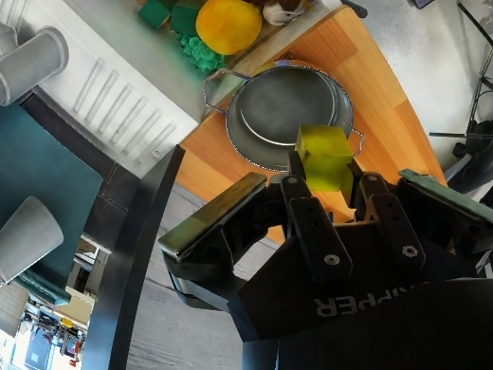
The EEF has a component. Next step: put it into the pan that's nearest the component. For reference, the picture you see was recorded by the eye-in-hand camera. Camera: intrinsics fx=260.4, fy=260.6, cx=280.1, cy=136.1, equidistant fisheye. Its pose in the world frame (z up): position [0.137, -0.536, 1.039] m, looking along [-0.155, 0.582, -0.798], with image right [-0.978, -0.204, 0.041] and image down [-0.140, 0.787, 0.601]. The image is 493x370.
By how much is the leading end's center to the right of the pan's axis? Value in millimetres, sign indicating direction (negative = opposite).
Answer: +16

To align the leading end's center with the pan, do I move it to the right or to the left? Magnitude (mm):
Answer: 16 mm left

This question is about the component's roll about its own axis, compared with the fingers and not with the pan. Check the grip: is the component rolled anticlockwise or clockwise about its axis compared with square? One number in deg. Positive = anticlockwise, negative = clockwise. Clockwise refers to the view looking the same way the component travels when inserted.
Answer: -7

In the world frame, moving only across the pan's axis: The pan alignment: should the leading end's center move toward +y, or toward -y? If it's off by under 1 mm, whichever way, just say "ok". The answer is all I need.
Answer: +y

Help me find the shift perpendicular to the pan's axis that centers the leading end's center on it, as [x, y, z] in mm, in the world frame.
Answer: [13.7, 8.5, 0.0]

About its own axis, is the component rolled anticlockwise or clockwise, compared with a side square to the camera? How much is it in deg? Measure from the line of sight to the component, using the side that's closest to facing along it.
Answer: 24° clockwise

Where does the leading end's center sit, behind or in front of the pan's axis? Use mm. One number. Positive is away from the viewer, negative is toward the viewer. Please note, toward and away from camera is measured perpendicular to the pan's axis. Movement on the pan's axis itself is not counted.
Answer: -2

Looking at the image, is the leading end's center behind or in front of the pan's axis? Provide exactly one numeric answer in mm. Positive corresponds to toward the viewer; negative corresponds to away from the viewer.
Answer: +2

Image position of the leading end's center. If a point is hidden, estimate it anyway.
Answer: [316, 144]

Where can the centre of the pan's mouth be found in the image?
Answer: [290, 126]

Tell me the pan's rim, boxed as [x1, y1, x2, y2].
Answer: [228, 68, 351, 170]

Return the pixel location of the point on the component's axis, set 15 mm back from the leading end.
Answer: [320, 158]

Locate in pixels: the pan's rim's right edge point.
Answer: [351, 115]

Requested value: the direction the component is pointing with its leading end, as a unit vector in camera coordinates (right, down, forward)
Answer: [-0.05, -0.59, 0.81]

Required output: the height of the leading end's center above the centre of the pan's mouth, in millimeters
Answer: 29

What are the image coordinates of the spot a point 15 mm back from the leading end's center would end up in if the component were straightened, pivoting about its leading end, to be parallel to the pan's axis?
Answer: [320, 159]

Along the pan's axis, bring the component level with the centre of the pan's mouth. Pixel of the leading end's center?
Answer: [310, 120]
